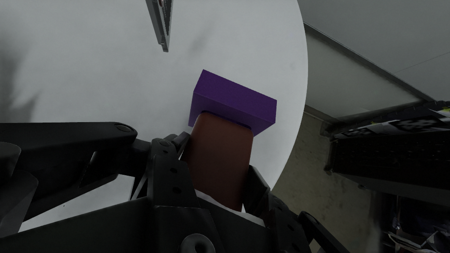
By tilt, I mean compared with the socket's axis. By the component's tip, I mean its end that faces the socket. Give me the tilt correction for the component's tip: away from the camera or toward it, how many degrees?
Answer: Toward the camera, 2°
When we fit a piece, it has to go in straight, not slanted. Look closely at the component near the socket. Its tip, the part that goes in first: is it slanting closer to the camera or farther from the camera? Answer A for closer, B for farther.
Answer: B
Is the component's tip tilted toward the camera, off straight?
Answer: No.
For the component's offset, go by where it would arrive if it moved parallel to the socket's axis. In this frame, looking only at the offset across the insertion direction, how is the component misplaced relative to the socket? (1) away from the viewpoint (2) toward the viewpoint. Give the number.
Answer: 2
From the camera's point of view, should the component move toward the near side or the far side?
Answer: Toward the far side.
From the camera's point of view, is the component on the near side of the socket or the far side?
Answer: The near side.
